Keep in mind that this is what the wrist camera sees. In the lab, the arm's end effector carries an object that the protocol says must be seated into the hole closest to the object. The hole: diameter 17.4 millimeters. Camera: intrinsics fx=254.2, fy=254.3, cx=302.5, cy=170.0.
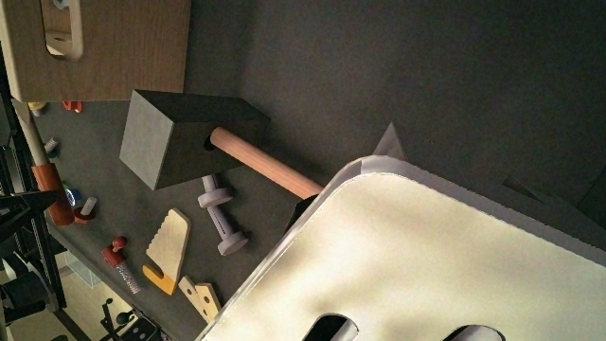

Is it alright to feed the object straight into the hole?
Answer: Not yet. Swing the object's rear end 7° toward the bottom of the picture and 3° toward the viewer, pivoting on its leading end. Move the object 4.5 mm toward the bottom of the picture and 7.5 mm away from the viewer. Then guide it straight in.
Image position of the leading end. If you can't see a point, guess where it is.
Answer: x=216, y=134
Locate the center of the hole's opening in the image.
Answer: x=213, y=141
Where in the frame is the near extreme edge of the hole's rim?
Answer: x=207, y=136
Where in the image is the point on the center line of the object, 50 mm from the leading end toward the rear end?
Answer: x=276, y=170
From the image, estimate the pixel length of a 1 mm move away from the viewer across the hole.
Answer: 0.8
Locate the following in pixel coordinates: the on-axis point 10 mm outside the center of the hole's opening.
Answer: x=223, y=148
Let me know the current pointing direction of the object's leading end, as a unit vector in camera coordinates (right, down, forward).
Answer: [-0.85, -0.49, 0.18]
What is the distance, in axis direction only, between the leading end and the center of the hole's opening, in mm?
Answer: 3.0 mm
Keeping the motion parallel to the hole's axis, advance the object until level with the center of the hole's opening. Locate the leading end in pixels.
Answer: x=213, y=132
